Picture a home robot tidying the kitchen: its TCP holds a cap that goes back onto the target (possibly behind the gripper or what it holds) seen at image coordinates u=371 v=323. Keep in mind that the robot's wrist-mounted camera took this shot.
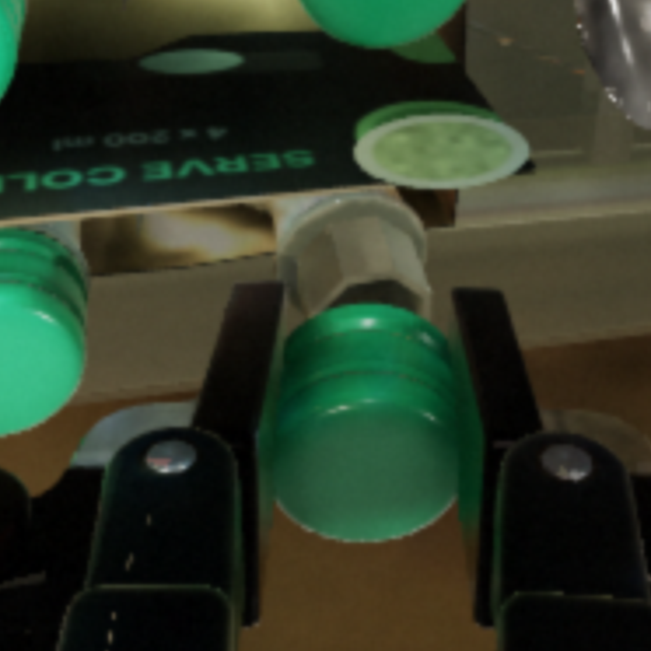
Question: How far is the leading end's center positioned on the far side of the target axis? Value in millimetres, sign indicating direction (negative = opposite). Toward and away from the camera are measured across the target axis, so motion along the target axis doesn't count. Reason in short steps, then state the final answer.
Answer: Leading end at (365, 372), target at (371, 323)
Gap along the axis ≈ 17.2 mm
Pushed straight on, it lands at (341, 289)
Its miss has a component of 41.8 px nearer to the camera
Scale that way ≈ 5.02 px/mm
Offset = 41.8 / 5.02 = 8.3 mm
Final answer: -8.3

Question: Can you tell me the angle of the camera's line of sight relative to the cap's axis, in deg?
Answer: 45

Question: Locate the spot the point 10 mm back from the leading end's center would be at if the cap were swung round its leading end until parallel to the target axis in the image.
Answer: (381, 429)
